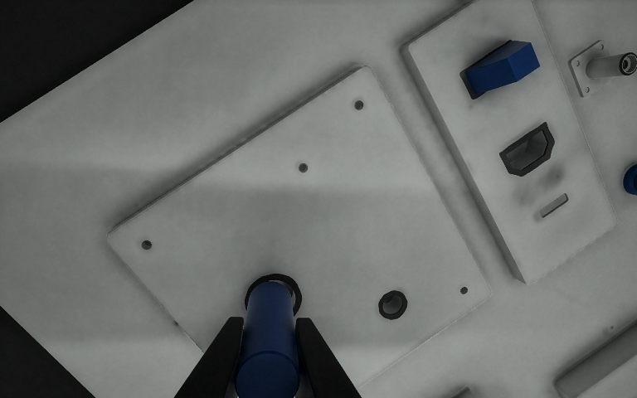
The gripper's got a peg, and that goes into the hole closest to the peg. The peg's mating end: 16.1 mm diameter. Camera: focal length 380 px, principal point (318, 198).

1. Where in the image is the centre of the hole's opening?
(273, 300)
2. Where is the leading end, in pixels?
(270, 301)
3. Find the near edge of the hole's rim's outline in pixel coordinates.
(270, 280)
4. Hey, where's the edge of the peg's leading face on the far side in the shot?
(273, 321)
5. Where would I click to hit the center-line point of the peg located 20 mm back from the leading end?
(269, 326)
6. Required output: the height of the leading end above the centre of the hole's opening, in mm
4.0
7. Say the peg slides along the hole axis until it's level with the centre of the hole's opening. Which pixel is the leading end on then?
(269, 296)
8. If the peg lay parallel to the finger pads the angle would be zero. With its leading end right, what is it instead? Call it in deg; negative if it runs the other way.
1
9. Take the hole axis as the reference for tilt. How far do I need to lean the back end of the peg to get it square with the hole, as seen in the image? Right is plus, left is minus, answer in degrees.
4°
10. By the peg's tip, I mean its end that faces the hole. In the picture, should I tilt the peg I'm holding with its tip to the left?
Yes
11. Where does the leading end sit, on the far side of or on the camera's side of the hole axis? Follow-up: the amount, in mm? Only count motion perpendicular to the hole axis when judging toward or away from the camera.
2.0 mm to the camera's side
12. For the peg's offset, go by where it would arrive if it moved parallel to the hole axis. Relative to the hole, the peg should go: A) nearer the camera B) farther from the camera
B
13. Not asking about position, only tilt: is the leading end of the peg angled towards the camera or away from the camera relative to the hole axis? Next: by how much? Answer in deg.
5 deg away
